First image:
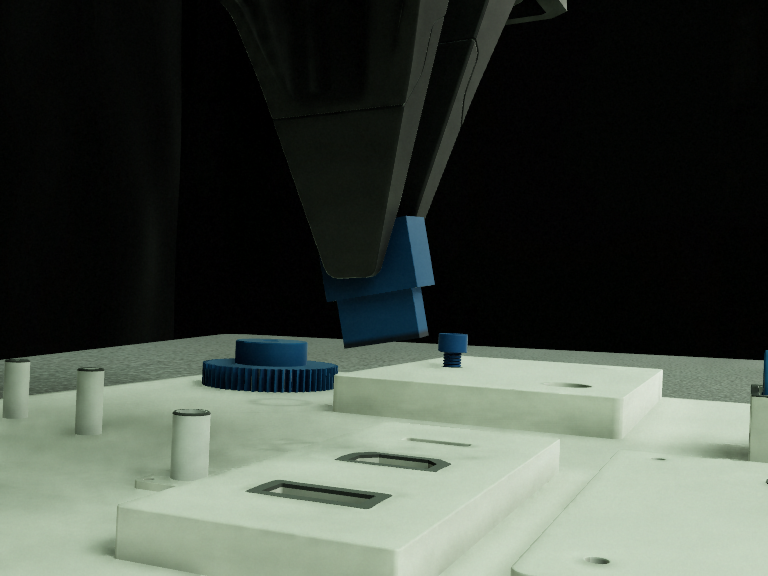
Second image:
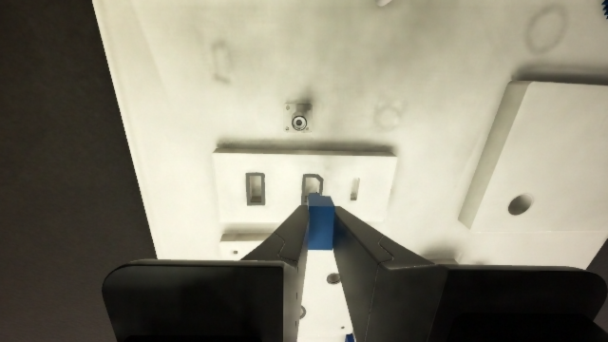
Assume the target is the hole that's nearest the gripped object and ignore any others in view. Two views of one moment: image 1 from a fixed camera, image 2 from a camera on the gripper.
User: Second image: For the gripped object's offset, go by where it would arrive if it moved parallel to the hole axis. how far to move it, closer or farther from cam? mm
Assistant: farther, 2.4 mm

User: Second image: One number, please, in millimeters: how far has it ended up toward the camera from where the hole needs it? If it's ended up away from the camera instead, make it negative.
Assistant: +2.4 mm

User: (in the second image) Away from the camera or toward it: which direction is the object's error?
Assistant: Toward the camera.

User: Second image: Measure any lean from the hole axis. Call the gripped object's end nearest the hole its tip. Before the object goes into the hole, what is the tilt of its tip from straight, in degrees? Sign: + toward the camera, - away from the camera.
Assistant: -12°

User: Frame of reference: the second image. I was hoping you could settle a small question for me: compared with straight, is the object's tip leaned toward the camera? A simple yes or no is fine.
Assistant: No

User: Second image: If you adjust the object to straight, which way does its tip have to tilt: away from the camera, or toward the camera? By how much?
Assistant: Toward the camera, 12 degrees
